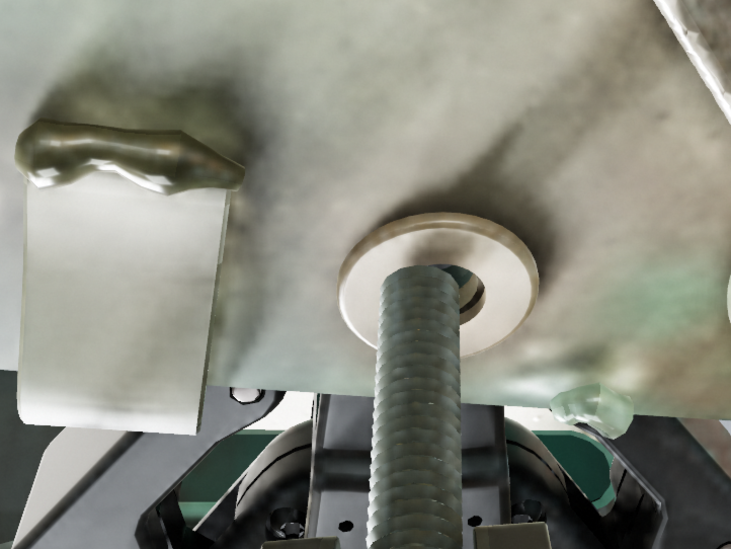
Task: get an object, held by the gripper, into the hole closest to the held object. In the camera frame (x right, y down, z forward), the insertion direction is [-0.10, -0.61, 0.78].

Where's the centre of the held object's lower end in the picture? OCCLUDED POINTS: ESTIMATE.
(419,288)
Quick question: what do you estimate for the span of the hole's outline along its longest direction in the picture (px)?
95 px
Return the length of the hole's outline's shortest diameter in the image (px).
66 px
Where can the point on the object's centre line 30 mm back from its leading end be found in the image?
(415,520)
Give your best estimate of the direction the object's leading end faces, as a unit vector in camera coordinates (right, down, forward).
[-0.05, -0.63, 0.78]
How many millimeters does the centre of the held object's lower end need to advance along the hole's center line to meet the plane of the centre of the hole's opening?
1.5 mm
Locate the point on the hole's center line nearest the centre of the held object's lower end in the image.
(439,306)
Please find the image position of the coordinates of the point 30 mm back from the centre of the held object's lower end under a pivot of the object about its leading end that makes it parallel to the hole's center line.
(431,515)
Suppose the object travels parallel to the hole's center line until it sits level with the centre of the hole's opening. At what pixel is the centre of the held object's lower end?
(419,278)
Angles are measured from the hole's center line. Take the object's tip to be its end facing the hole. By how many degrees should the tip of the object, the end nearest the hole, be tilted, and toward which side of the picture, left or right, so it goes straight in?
3° to the left
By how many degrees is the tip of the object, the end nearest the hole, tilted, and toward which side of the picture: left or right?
3° to the right
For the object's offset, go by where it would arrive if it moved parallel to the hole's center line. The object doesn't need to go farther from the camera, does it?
Yes, it does.
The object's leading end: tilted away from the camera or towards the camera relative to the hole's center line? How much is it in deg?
towards, 1°
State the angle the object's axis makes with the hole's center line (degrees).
3°
